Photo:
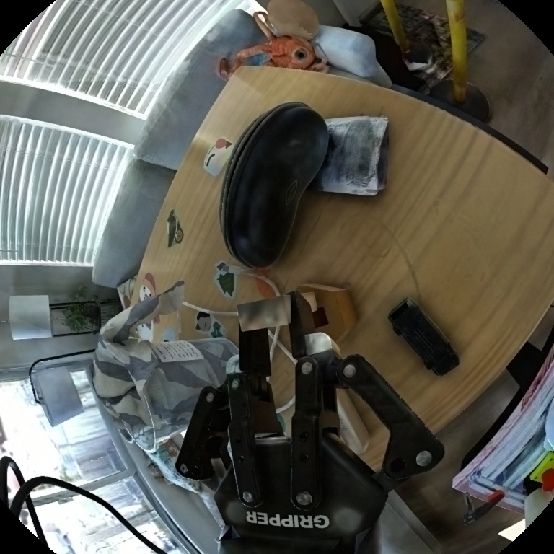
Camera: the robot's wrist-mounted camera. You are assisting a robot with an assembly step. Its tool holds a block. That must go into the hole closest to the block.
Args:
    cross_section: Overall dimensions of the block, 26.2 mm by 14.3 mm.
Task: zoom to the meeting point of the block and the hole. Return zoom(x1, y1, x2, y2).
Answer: zoom(150, 190, 330, 370)
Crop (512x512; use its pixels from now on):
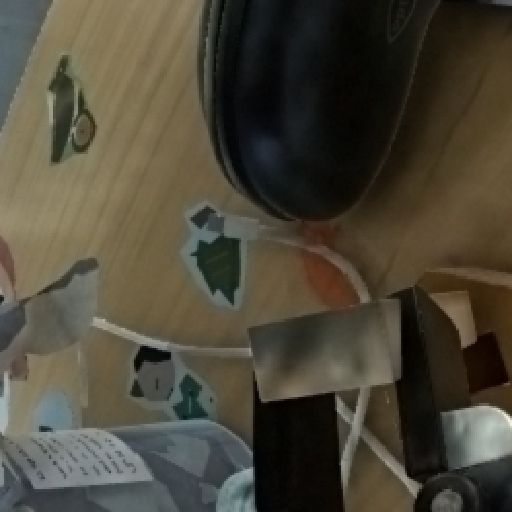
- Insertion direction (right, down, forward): [0.56, 0.01, 0.83]
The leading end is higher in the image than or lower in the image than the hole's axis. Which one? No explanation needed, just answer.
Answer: Higher
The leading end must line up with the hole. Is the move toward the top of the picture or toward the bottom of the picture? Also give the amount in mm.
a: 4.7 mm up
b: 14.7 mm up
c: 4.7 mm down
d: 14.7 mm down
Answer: d
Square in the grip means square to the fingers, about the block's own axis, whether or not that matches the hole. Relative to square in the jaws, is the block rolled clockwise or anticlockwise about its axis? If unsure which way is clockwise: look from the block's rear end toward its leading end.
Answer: Clockwise
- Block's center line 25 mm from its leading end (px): [401, 331]
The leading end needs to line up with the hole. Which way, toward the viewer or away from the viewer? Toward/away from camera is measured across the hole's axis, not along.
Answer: Toward
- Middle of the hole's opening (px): [458, 370]
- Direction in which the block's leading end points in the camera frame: [0.35, 0.04, 0.94]
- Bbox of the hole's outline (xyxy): [409, 328, 510, 409]
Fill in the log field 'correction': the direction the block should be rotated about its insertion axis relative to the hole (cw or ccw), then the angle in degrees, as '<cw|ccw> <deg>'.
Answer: ccw 7.9
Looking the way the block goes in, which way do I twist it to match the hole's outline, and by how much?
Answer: Counterclockwise, 7.9°
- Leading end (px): [427, 324]
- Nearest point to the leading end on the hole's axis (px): [447, 374]
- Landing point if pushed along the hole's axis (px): [438, 322]
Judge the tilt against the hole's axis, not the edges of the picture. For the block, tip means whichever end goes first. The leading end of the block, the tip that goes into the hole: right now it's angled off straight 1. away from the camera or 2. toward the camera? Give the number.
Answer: 1
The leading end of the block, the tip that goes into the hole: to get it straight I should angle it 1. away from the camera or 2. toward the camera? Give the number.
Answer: 2
